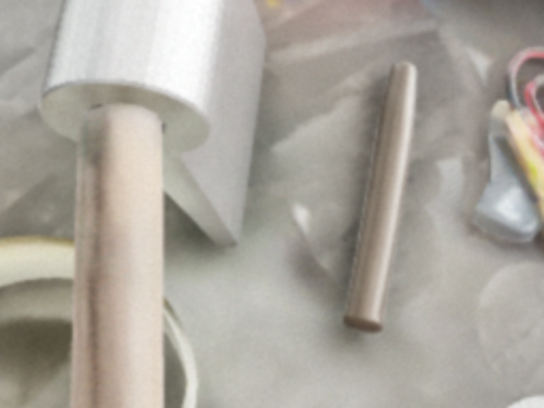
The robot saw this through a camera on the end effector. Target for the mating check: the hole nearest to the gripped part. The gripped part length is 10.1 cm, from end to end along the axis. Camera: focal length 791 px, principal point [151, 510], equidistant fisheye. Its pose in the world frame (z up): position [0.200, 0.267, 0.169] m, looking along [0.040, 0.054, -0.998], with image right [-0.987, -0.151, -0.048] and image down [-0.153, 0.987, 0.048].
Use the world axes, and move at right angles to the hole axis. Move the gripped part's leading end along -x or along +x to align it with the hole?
+x
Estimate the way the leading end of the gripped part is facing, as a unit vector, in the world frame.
[0.15, -0.98, -0.10]
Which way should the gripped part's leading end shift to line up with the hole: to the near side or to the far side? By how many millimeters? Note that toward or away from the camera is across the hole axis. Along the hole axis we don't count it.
8 mm to the far side
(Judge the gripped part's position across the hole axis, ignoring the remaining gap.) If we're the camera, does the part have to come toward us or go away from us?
away from us
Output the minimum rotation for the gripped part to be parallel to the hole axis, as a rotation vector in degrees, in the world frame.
[-6, 0, -9]
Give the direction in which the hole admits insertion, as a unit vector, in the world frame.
[0.00, -1.00, 0.00]
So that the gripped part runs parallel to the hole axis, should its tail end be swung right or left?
left
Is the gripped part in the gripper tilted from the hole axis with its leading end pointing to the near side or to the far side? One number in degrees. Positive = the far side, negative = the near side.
+7
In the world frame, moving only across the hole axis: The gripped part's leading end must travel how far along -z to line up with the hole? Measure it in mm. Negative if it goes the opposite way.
+8
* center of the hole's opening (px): [123, 122]
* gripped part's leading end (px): [120, 125]
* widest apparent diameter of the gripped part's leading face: 83 px
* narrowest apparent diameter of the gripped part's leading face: 41 px
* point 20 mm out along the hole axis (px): [100, 251]
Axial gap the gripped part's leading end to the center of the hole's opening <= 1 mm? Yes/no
no
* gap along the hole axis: 4 mm
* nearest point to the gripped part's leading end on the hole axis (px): [119, 146]
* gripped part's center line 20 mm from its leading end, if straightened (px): [95, 265]
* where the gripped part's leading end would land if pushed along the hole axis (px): [124, 99]
